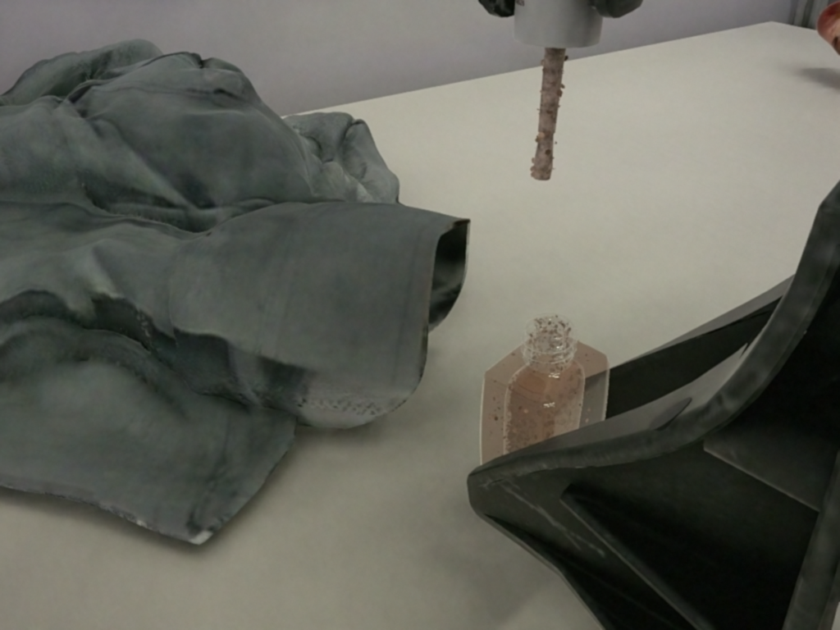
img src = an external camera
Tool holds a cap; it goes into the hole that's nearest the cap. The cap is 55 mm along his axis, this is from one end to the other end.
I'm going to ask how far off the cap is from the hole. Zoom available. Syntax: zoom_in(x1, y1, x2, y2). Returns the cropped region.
zoom_in(230, 0, 730, 500)
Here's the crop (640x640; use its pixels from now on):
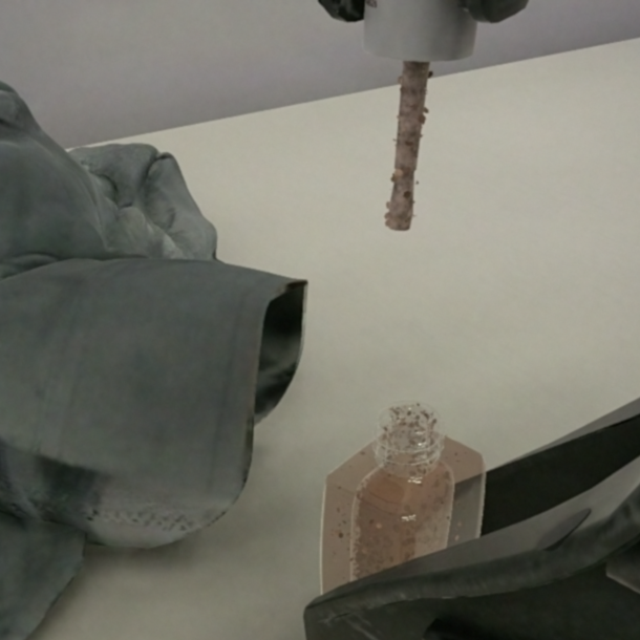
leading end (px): [397, 230]
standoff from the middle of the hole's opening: 35 mm
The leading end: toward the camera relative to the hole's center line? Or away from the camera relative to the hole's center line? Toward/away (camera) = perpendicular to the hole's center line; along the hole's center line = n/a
toward
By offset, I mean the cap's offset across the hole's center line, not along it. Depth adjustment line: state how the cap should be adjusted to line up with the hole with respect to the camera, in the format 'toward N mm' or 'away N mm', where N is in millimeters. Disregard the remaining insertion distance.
away 4 mm
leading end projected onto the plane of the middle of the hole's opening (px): [386, 427]
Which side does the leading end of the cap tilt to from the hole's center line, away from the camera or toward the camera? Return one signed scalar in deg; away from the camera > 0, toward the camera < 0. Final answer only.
-2.8
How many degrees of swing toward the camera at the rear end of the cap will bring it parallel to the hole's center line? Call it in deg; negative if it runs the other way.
2.8
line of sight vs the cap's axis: 70.1°
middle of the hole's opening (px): [410, 415]
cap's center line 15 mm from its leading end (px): [407, 127]
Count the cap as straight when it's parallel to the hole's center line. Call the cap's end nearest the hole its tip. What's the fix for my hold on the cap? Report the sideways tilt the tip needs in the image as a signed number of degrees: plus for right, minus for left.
2.6°
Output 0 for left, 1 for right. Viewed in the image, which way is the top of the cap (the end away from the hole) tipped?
1
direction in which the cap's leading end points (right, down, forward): [-0.02, 0.86, 0.51]
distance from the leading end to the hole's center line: 5 mm
